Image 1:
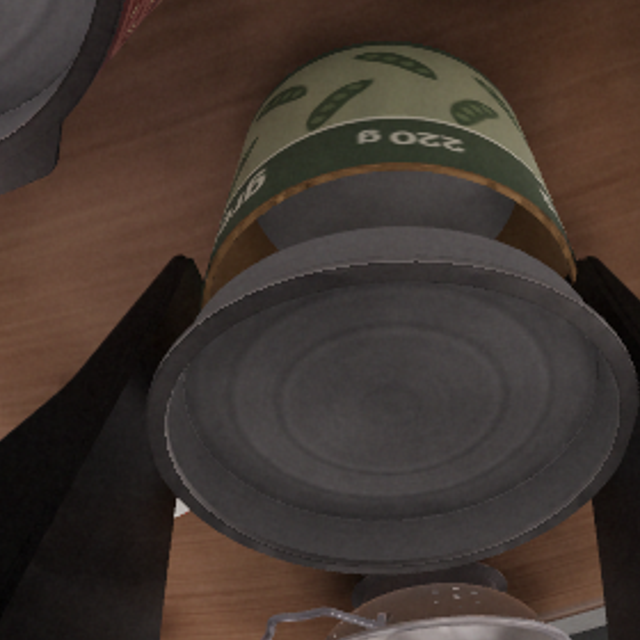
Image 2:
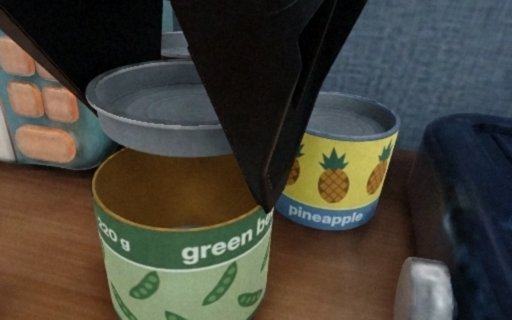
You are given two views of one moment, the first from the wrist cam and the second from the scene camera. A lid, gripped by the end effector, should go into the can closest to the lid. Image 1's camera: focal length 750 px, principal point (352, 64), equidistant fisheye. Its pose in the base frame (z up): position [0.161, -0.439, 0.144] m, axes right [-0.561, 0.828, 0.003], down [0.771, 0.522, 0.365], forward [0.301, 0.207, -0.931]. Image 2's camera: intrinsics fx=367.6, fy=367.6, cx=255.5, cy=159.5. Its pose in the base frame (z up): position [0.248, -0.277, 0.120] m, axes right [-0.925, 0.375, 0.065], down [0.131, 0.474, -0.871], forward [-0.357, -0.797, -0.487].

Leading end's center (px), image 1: (392, 396)
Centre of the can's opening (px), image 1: (393, 330)
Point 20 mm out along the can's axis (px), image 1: (400, 421)
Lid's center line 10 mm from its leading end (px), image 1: (395, 451)
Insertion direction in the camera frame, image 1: [0.00, -0.37, 0.93]
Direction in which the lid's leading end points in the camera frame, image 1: [0.00, -0.37, 0.93]
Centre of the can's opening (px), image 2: (187, 172)
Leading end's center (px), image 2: (193, 115)
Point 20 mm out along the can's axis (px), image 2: (185, 120)
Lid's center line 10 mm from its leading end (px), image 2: (192, 87)
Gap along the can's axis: 19.8 mm
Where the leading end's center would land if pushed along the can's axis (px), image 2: (194, 166)
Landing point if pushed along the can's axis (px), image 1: (386, 307)
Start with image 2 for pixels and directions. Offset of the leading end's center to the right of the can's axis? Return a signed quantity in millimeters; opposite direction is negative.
2.5
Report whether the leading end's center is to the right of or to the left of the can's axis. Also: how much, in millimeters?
Right, 2.5 mm
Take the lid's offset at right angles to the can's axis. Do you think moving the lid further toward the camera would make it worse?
No
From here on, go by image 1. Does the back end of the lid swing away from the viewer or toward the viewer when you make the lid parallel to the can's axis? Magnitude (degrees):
0°
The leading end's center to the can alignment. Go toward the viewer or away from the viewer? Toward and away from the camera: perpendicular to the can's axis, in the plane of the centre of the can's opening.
Away
